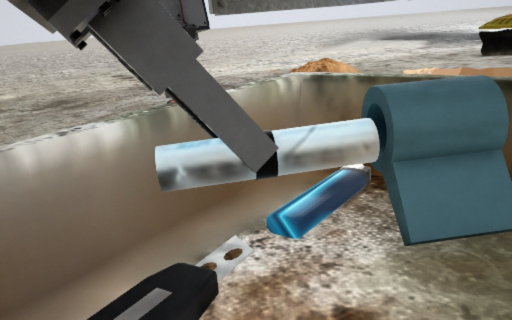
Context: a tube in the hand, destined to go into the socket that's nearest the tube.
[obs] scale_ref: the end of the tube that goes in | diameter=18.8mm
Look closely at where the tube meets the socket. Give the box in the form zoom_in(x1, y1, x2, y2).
zoom_in(290, 50, 440, 200)
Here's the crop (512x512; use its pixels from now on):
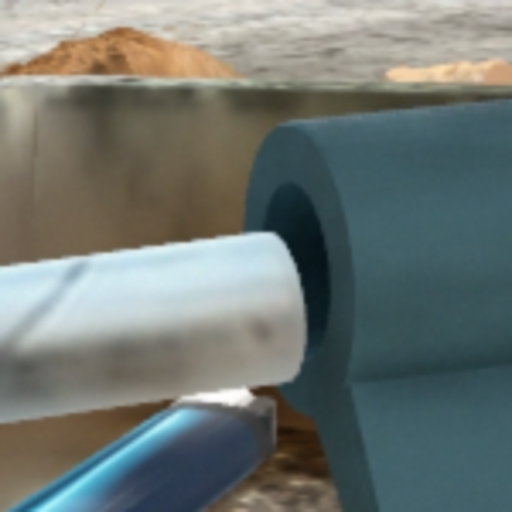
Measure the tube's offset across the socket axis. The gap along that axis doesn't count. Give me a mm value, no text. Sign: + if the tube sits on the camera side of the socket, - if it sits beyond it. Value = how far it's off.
-4.3
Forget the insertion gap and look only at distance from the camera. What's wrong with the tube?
Too far from the camera.
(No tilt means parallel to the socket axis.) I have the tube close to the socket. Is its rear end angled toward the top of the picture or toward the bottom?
Bottom
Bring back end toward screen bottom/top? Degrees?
Toward screen top, 2°
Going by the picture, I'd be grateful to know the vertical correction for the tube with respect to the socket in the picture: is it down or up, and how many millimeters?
Up, 4.1 mm
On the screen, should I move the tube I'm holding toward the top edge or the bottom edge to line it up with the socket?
top
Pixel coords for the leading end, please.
(278, 306)
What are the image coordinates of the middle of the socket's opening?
(294, 271)
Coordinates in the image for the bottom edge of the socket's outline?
(303, 361)
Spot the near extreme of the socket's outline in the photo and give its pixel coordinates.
(329, 266)
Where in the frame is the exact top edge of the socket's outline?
(285, 181)
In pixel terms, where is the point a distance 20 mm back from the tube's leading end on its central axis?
(121, 329)
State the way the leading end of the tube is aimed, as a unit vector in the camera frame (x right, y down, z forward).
[0.99, -0.14, 0.09]
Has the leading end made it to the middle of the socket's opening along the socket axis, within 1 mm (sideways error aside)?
Yes
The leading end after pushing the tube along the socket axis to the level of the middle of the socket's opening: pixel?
(285, 306)
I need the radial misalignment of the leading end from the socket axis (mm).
5.9 mm
